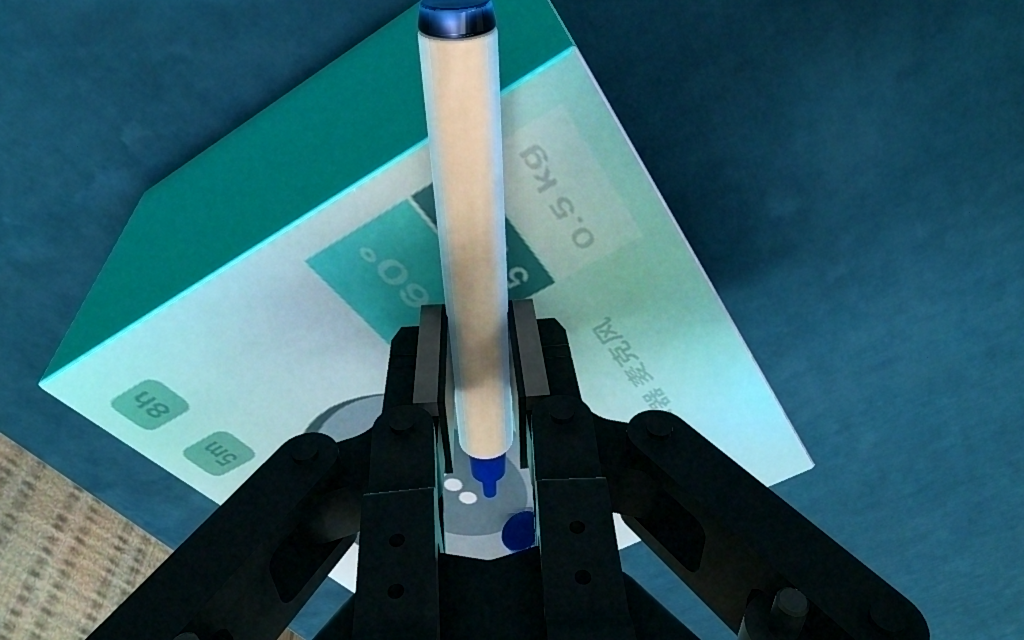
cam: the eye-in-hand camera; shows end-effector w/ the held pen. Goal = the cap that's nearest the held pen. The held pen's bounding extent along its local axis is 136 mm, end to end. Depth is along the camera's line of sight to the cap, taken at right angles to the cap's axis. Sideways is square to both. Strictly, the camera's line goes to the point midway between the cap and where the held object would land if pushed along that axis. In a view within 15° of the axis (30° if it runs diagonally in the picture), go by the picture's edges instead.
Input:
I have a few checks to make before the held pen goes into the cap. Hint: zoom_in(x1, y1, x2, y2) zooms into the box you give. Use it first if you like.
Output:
zoom_in(350, 370, 570, 590)
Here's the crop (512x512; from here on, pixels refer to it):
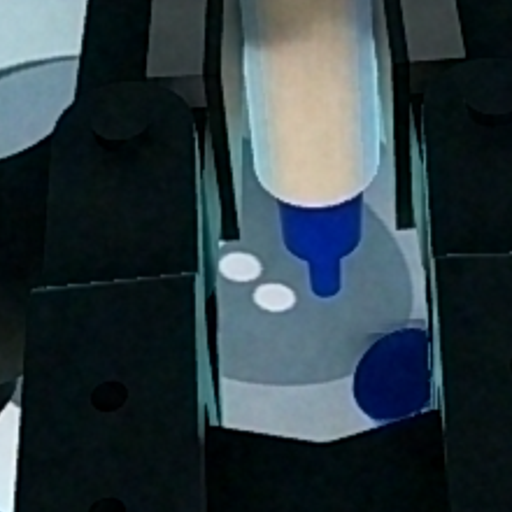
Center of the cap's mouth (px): [399, 373]
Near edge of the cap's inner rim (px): [423, 405]

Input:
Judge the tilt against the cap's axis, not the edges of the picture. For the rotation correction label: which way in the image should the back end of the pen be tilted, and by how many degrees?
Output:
Left, 20°

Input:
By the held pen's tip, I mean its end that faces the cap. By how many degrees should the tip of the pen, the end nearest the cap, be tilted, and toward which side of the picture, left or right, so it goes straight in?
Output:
20° to the right
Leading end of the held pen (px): [325, 284]

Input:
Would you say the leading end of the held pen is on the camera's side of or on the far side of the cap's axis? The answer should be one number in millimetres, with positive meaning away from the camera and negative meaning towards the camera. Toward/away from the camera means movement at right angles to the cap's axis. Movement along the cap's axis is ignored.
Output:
-1.8

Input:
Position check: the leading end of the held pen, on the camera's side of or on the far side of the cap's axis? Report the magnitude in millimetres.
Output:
Camera's side, 1.8 mm
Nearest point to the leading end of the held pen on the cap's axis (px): [324, 272]
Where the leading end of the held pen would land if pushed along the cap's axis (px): [401, 386]
